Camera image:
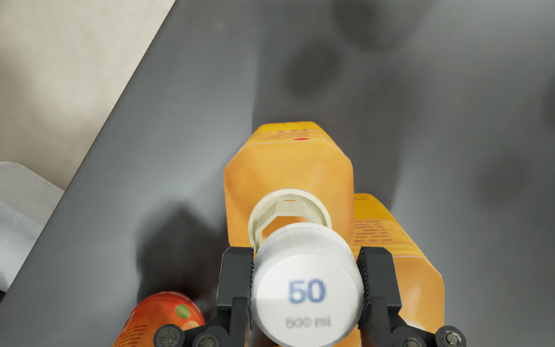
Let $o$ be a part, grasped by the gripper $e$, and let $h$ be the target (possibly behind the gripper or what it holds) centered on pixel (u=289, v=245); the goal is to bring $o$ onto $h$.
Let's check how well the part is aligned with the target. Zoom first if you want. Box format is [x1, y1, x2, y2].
[210, 150, 380, 320]
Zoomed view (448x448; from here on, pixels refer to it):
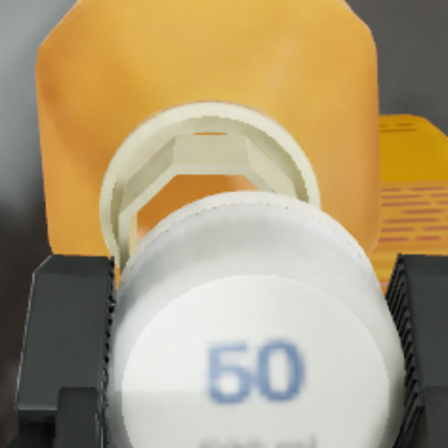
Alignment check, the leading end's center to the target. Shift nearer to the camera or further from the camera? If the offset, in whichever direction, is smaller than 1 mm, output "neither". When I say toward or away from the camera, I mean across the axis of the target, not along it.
nearer
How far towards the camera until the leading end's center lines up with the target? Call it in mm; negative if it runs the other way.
1.8
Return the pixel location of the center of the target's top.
[210, 251]
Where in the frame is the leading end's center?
[248, 318]
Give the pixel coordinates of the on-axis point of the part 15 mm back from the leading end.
[253, 375]
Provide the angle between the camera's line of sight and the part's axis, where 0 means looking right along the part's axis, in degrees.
24 deg
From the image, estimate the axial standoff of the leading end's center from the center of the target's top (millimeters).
19.2 mm
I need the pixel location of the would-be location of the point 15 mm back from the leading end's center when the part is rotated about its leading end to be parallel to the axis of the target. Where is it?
[252, 373]
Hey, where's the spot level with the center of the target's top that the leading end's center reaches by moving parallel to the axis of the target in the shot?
[243, 263]
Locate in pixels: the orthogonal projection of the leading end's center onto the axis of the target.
[210, 305]
